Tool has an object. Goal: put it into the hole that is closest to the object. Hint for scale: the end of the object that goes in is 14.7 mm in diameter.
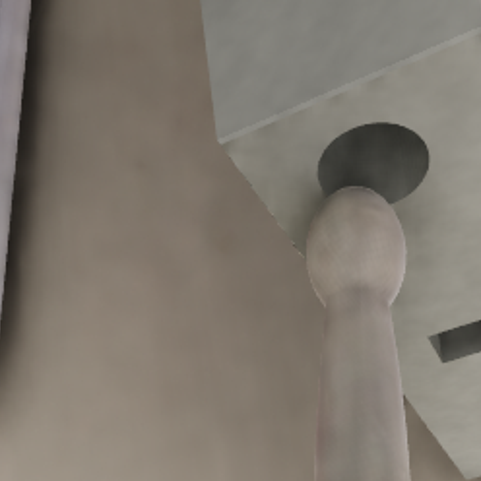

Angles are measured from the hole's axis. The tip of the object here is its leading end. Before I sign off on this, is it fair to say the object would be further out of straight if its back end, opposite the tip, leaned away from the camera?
Yes

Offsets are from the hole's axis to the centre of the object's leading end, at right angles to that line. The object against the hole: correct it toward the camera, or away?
toward the camera

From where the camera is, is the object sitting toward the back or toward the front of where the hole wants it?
back

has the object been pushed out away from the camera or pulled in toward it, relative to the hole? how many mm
pushed out away from the camera, 3.9 mm

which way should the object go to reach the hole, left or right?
right

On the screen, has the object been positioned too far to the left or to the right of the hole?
It has been positioned too far to the left.

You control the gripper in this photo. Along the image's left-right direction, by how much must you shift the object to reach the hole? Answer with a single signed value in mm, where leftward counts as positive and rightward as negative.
-3.3 mm

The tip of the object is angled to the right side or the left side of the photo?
It is angled to the right side.

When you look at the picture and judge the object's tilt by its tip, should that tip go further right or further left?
The tip should go further left.

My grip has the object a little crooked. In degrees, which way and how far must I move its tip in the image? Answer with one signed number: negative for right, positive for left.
6.3°
